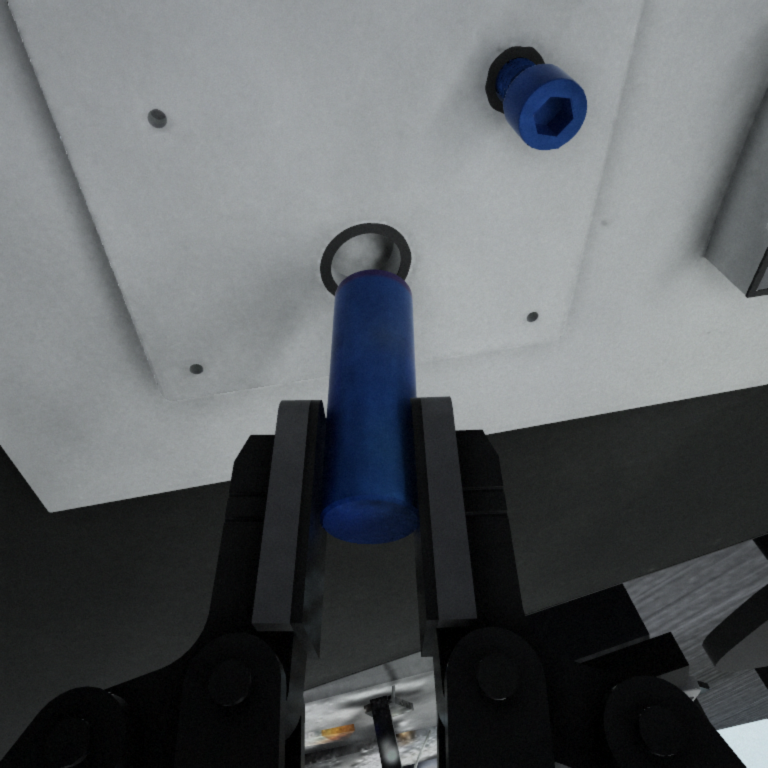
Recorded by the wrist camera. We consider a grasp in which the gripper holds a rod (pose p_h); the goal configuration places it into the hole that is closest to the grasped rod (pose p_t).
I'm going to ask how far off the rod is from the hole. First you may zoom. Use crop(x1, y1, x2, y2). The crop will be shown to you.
crop(100, 110, 550, 560)
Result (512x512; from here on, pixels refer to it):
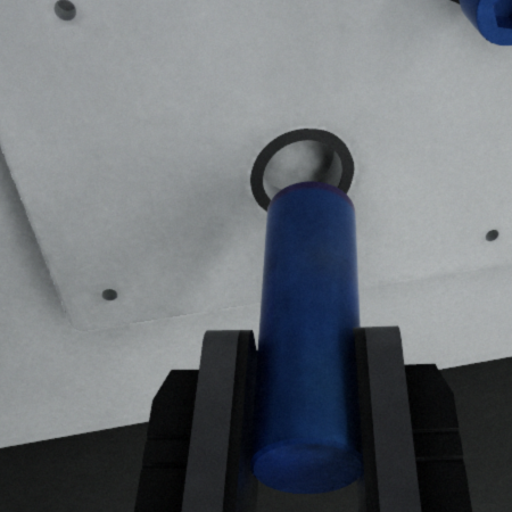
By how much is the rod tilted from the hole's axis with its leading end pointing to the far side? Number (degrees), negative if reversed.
-3
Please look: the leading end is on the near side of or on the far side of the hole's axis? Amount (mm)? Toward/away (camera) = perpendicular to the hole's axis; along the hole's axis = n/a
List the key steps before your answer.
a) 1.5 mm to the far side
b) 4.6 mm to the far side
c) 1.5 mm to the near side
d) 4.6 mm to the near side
Leading end at (311, 213), hole at (303, 177)
Gap along the axis ≈ 18.2 mm
Pushed straight in, it lands at (293, 160)
Its miss has a component of 18.9 px to the near side
Scale that way ≈ 4.15 px/mm
Offset = 18.9 / 4.15 = 4.6 mm
Final answer: d
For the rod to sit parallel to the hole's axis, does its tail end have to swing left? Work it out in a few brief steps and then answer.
Leading end at (311, 213)
50 mm back along its center line: (309, 459)
If it were straight, that would be at (384, 432)
The difference has a component of 81.9 px left
At about 7.37 px/mm, that's 81.9 / 7.37 = 11.1 mm
Its tail end leans asin(11.1 / 50) = 13° that way, so its leading end points right
Final answer: No
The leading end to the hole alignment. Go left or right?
Right
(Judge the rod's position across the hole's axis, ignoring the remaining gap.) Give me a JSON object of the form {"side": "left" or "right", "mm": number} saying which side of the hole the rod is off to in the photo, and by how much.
{"side": "left", "mm": 0.8}
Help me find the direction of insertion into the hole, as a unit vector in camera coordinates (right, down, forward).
[-0.21, -0.68, 0.70]
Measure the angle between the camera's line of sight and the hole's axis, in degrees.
35 degrees
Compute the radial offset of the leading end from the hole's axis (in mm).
4.6 mm
